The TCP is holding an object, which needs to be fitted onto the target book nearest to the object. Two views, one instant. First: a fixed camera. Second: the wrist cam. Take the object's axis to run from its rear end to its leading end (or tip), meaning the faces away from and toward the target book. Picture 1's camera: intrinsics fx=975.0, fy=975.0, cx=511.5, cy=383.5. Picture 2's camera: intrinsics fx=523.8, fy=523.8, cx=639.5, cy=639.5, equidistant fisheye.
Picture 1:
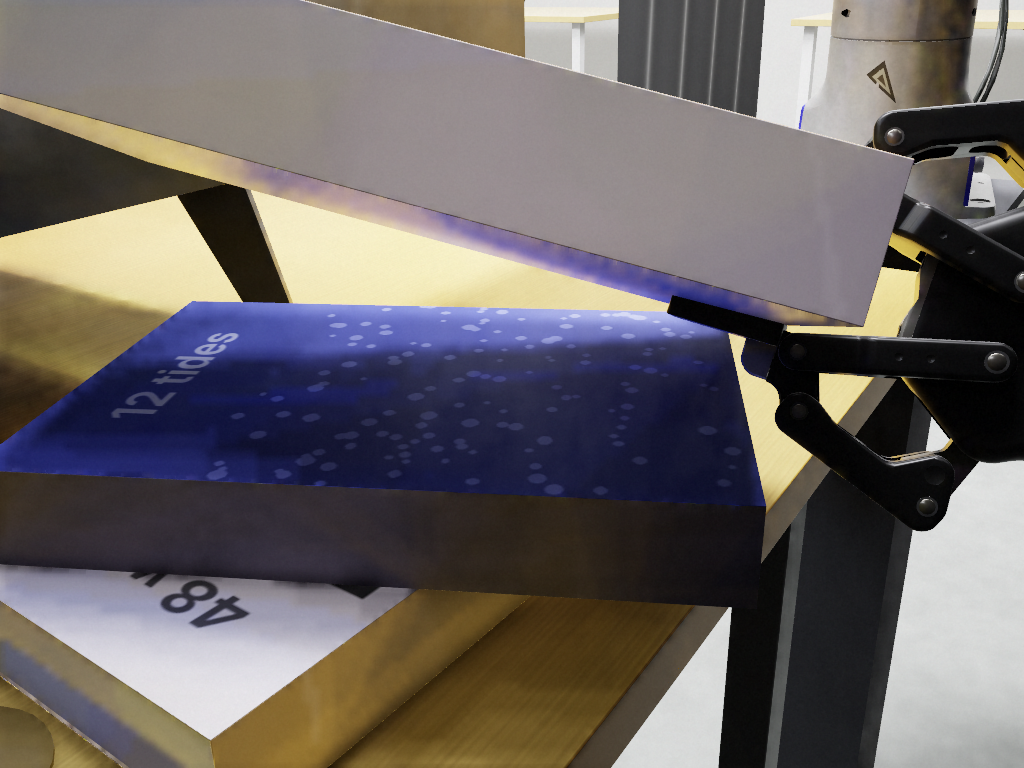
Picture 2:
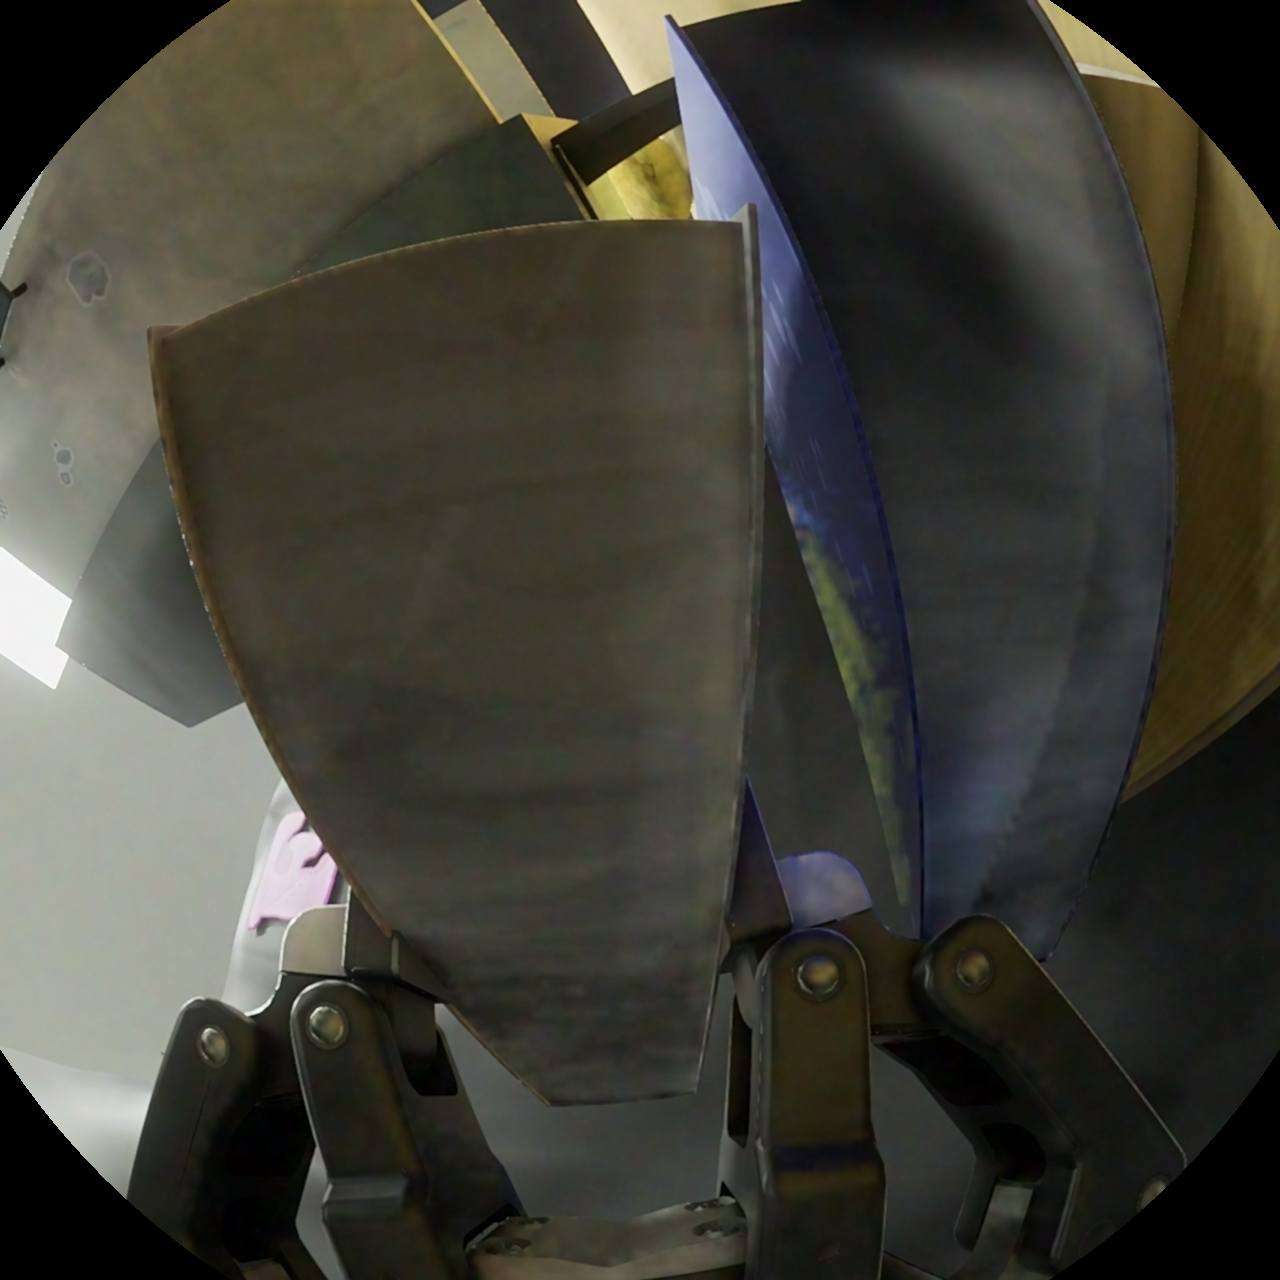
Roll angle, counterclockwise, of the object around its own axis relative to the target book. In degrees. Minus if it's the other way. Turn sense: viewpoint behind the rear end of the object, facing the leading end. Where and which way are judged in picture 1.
1

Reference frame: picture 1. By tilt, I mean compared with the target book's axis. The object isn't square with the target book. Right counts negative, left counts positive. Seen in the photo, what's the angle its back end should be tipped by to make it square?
18°

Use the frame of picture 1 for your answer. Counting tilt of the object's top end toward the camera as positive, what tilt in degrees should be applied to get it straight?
17°

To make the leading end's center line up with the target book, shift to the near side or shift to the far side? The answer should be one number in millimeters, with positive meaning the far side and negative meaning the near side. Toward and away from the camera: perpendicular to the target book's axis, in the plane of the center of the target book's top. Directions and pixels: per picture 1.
15.0

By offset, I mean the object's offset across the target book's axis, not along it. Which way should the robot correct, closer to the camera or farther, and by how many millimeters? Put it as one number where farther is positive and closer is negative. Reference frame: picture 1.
+15.0 mm

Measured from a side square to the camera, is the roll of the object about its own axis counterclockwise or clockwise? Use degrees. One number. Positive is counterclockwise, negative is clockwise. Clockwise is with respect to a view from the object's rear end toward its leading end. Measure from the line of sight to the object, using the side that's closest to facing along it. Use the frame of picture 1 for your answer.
-12

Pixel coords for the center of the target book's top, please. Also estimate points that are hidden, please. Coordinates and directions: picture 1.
(408, 378)

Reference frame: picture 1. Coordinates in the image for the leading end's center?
(404, 221)

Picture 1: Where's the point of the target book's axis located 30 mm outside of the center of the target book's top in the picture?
(402, 301)

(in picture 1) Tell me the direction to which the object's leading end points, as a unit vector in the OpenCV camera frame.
[-0.26, 0.96, 0.08]

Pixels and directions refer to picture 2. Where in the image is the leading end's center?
(630, 601)

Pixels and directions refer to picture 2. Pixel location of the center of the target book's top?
(796, 500)

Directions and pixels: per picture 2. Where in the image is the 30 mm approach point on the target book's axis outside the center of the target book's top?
(708, 528)

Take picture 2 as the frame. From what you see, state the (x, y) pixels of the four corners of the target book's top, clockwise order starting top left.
(659, 10), (805, 569), (915, 1002), (705, 292)

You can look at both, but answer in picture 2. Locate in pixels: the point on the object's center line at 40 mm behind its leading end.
(514, 613)

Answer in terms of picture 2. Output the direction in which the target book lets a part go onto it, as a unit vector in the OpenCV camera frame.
[0.91, -0.27, -0.31]

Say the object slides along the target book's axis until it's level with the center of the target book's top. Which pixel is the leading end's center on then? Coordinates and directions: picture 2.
(810, 545)

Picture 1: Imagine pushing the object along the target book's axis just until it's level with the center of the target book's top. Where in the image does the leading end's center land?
(415, 393)

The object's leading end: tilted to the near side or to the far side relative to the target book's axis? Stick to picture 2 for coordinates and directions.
Far side
